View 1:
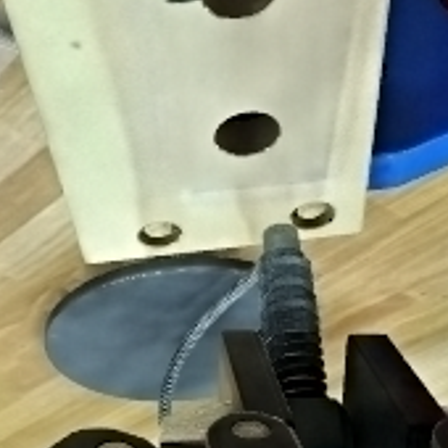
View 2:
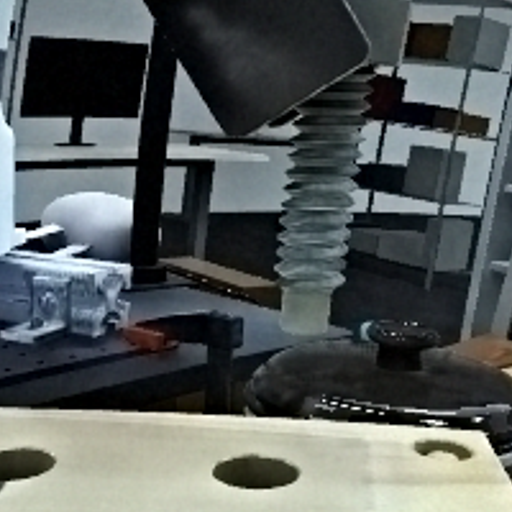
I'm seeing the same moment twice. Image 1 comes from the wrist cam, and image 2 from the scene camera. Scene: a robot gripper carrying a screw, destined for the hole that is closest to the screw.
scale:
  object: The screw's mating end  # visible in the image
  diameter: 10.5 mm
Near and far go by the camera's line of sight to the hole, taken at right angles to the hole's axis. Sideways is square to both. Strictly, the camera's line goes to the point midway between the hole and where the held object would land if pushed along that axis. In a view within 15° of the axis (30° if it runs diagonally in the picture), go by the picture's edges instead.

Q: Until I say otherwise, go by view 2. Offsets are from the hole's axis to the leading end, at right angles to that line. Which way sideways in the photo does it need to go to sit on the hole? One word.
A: left

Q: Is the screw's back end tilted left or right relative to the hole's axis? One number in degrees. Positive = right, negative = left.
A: -1

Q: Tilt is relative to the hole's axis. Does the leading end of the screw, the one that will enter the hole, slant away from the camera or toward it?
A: away

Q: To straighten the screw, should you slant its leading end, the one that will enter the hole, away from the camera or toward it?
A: toward

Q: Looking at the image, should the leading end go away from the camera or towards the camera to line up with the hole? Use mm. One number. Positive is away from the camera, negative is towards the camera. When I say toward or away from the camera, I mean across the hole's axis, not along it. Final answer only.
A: -4
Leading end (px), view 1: (279, 232)
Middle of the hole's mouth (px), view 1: (247, 135)
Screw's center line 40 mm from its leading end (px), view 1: (299, 411)
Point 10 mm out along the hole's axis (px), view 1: (253, 171)
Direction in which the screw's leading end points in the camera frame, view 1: [0.01, -0.81, 0.58]
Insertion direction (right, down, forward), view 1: [-0.04, -0.81, 0.58]
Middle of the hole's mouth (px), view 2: (255, 471)
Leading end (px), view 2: (303, 329)
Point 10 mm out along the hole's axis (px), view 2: (259, 410)
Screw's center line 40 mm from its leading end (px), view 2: (339, 68)
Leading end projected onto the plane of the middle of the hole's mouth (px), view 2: (291, 463)
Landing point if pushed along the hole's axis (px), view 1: (265, 150)
